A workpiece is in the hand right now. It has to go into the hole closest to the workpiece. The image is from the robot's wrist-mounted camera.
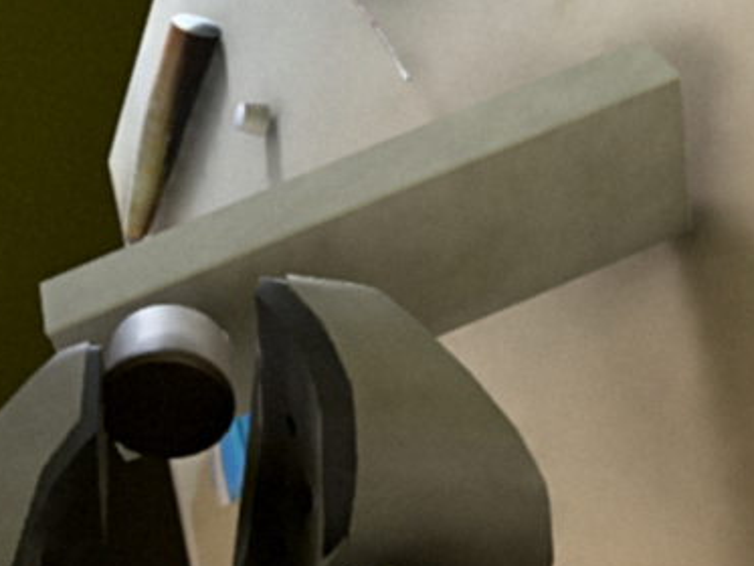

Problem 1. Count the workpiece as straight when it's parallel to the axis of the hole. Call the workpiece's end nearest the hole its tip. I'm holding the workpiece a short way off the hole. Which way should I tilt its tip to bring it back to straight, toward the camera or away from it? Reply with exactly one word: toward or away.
toward
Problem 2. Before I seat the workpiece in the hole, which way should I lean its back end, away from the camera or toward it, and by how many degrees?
Away from the camera, by 4 degrees.
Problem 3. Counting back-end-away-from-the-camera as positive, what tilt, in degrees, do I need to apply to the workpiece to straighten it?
4 degrees
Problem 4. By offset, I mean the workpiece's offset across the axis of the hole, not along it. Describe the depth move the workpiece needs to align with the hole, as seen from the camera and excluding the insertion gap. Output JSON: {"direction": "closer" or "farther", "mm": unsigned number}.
{"direction": "farther", "mm": 9}
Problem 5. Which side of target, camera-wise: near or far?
Near.
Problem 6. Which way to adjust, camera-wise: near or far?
Far.
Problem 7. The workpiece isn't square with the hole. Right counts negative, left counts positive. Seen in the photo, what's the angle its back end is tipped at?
11°
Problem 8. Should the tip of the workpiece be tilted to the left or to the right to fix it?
The tip should be tilted to the left.
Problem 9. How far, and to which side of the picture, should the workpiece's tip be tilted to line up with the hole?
11° to the left
